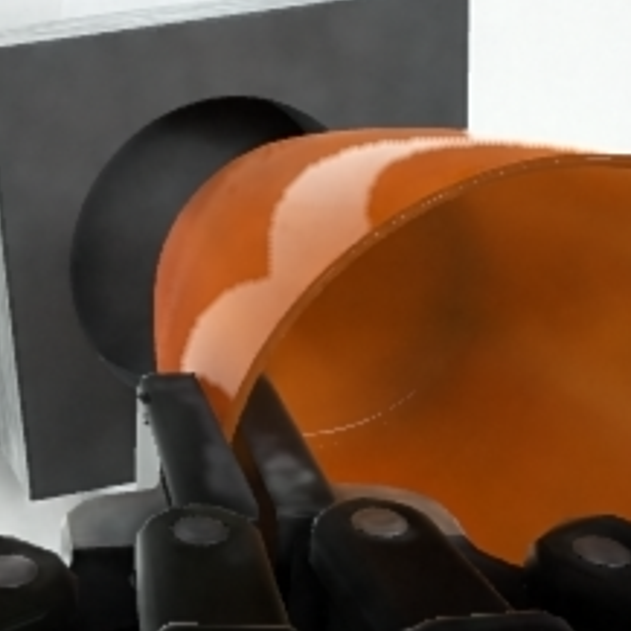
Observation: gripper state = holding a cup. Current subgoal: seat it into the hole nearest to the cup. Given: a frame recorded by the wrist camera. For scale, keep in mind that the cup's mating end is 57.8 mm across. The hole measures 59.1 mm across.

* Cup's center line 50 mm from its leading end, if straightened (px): (440, 369)
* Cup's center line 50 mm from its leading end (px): (424, 393)
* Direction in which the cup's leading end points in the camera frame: [-0.15, -0.39, 0.91]
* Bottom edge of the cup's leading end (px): (282, 416)
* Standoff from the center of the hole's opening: 27 mm
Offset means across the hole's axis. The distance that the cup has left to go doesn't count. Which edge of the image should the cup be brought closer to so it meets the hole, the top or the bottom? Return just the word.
bottom
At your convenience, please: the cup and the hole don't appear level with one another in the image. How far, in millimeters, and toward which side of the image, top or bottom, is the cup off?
Toward the top, 2 mm
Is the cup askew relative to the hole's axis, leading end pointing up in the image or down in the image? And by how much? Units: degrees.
Up, 4°
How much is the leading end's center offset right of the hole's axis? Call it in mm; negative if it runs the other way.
+3
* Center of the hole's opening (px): (225, 258)
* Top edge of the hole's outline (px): (234, 95)
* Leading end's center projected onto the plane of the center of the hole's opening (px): (240, 246)
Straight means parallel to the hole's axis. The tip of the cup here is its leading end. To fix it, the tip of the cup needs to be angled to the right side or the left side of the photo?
It needs to be angled to the left side.
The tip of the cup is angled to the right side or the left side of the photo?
It is angled to the right side.
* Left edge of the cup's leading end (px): (152, 285)
